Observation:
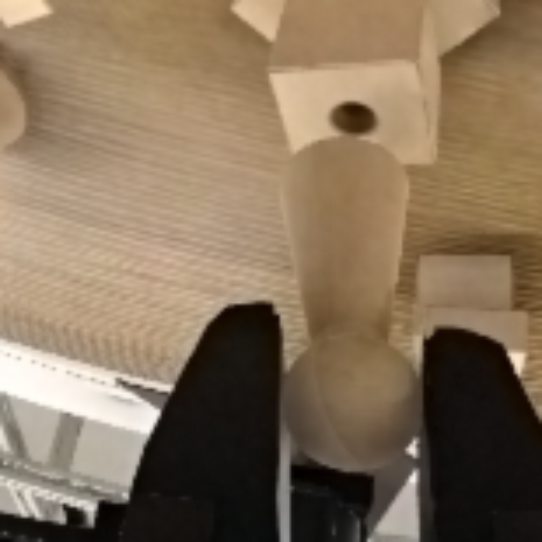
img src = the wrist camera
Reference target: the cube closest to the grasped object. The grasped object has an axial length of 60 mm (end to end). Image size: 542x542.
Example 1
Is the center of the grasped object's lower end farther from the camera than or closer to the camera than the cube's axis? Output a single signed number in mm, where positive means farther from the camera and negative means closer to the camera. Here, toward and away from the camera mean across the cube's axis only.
-0.3

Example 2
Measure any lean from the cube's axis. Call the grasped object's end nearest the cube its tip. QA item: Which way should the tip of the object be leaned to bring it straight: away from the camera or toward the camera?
The tip should be leaned 11° toward the camera.

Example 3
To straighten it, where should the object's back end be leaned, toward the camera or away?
It should be leaned away from the camera.

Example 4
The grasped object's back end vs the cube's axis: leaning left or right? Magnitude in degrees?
6° right

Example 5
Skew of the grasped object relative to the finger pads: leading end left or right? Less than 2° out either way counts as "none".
left

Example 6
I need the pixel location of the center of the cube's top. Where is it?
x=353, y=120

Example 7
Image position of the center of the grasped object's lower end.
x=343, y=187

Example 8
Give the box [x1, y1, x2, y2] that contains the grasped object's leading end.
[278, 135, 408, 235]

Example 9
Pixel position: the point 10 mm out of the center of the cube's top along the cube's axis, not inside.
x=348, y=155

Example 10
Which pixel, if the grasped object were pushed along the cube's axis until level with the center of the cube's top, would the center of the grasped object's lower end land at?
x=353, y=118
